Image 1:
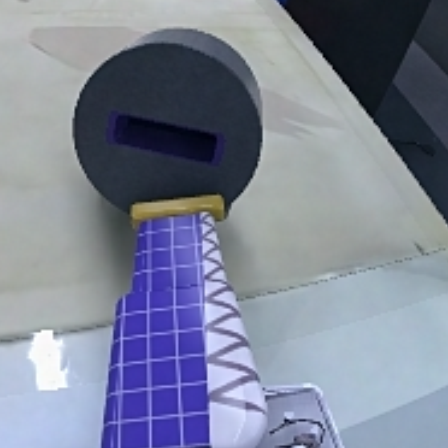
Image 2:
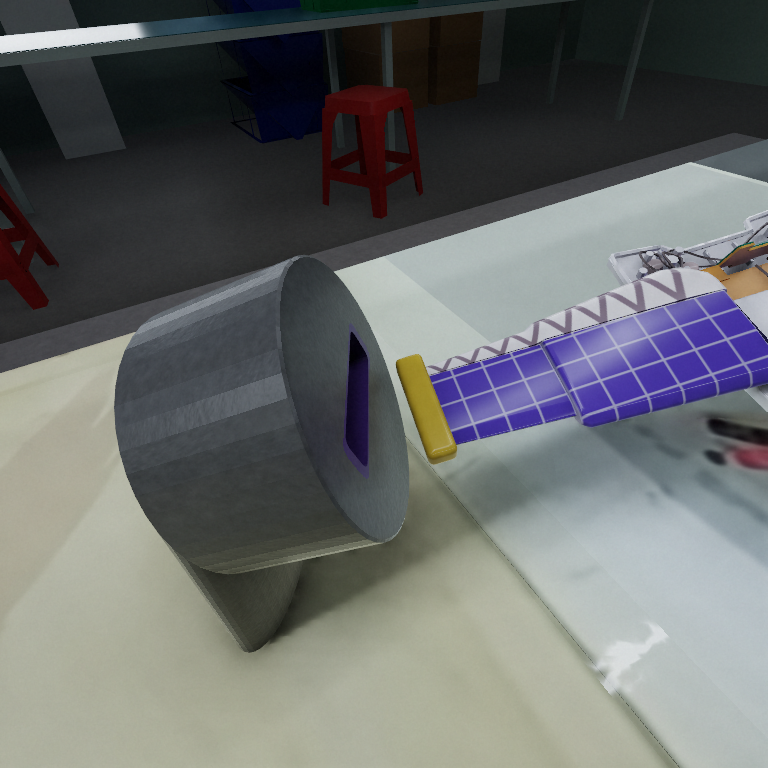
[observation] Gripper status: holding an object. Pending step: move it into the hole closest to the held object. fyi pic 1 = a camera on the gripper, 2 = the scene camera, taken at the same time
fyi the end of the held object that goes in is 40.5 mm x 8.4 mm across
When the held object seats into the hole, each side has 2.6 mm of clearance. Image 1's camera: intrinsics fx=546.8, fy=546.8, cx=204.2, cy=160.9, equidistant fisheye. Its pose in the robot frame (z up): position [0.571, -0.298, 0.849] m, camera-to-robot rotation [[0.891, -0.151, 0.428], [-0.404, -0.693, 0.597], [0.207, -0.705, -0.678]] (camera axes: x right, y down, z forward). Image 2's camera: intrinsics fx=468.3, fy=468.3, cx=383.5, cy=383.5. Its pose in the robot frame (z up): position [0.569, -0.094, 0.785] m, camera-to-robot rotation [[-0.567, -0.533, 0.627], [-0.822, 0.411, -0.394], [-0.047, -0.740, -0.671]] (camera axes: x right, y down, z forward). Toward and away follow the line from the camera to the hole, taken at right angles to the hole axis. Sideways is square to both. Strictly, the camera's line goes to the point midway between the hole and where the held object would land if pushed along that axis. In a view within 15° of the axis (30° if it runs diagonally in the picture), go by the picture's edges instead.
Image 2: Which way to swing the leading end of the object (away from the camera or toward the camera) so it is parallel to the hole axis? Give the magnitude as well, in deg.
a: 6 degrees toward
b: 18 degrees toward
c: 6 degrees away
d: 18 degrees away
d
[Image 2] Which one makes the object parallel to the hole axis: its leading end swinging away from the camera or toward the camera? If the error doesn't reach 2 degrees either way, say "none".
Away
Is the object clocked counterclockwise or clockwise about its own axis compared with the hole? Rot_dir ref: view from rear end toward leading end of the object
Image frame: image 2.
Counterclockwise
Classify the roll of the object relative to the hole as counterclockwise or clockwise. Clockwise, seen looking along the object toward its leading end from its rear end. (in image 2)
Counterclockwise
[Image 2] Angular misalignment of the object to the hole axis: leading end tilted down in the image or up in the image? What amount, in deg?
Down, 1 degree
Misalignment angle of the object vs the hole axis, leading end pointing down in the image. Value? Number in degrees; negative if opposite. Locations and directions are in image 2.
1
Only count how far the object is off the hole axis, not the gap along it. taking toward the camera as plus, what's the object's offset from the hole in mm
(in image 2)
-27.0 mm
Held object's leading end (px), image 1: (177, 204)
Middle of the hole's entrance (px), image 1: (164, 138)
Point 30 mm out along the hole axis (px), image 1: (151, 164)
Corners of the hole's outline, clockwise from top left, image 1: (116, 113), (218, 135), (212, 163), (112, 142)
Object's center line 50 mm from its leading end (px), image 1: (182, 290)
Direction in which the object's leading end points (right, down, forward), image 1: [-0.08, -0.58, 0.81]
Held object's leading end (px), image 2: (411, 411)
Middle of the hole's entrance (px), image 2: (358, 393)
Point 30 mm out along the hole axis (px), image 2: (455, 363)
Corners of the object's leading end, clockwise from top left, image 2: (393, 358), (429, 458), (430, 467), (396, 370)
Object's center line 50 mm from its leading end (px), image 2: (547, 368)
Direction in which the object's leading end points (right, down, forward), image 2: [-0.95, 0.30, -0.03]
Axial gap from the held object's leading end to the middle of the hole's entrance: 0.0074 m
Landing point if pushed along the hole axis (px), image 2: (391, 416)
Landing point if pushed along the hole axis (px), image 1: (179, 197)
